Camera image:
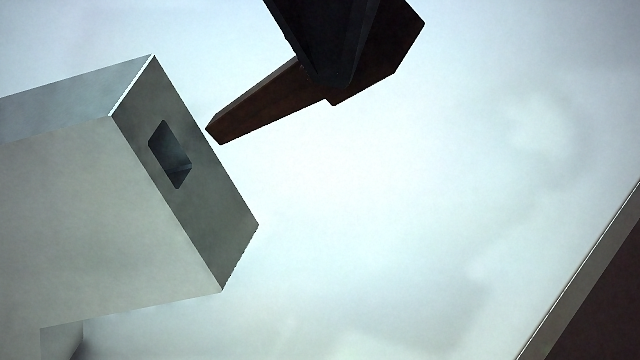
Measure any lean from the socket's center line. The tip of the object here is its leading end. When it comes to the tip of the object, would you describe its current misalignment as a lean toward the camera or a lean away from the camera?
Away

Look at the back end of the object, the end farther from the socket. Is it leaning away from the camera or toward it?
Toward it

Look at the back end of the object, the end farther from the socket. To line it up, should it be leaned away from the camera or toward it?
Away

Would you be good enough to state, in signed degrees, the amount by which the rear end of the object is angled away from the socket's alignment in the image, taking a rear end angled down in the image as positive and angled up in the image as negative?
-11°

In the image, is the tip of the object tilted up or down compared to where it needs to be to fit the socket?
down

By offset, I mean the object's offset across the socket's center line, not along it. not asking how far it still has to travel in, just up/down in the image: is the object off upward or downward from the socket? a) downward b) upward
b

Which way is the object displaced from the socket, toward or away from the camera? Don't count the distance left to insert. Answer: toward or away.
toward
